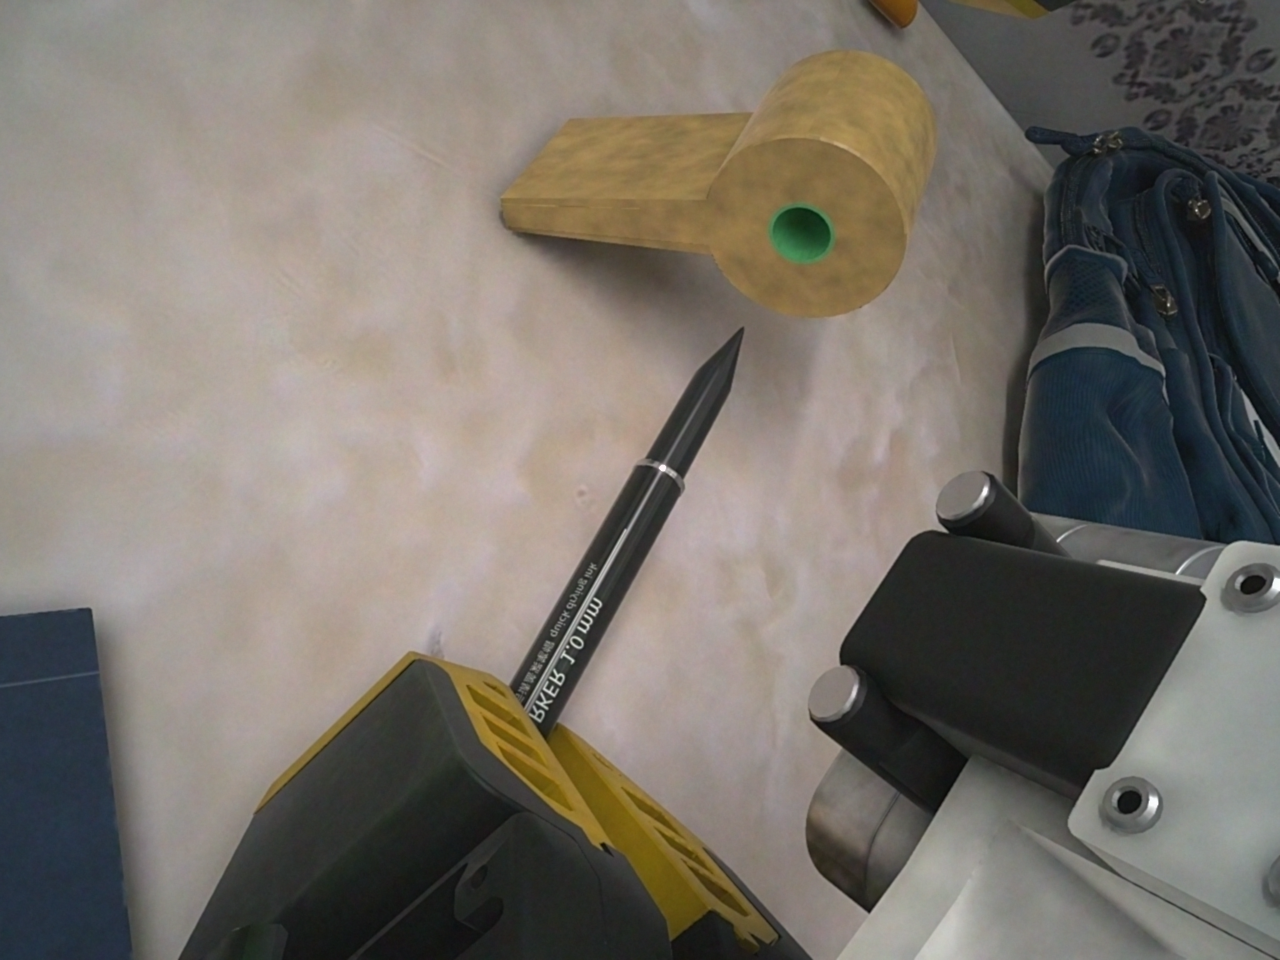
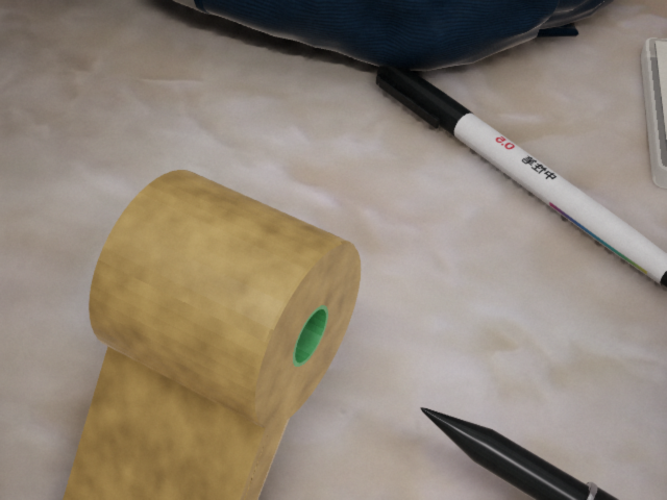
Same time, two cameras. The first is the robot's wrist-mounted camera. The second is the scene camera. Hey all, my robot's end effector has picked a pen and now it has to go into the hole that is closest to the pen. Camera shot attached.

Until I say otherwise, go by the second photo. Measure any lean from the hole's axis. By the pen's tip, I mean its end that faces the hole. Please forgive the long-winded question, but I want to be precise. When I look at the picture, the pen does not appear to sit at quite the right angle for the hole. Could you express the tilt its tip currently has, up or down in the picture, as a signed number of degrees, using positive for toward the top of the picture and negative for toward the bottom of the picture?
+5°
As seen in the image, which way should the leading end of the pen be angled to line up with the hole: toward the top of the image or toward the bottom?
bottom
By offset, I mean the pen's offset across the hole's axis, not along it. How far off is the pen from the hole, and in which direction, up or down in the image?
4 mm down
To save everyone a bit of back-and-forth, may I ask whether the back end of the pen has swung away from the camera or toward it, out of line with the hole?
Away
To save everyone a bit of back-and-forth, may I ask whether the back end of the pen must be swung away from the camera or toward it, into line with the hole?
Toward
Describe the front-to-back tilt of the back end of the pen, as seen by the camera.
Leaning away from the camera
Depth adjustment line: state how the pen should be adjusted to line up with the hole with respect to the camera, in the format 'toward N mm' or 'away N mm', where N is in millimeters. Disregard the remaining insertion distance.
toward 7 mm
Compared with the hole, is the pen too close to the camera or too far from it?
Too far
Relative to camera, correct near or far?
Near
